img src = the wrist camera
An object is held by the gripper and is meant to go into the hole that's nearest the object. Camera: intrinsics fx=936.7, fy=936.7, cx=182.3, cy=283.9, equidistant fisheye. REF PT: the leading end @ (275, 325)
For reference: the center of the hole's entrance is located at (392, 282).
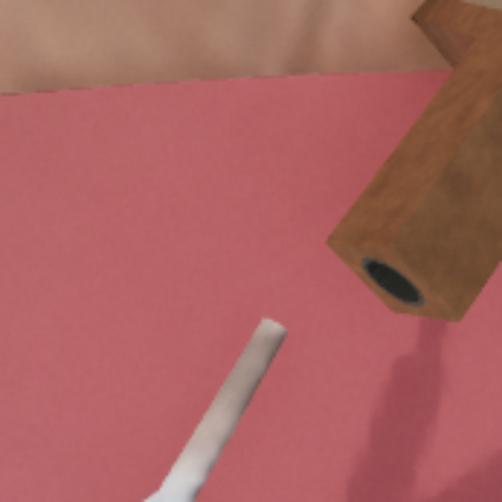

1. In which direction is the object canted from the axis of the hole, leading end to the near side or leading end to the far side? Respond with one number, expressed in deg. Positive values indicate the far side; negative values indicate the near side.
-1

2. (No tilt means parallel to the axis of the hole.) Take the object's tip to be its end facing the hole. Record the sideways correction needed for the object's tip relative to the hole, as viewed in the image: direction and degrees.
Right, 8°

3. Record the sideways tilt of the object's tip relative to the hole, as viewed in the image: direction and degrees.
Left, 8°

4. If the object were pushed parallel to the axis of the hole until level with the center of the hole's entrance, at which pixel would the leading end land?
(338, 242)

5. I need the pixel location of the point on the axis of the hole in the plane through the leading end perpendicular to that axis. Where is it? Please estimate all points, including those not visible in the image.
(330, 367)
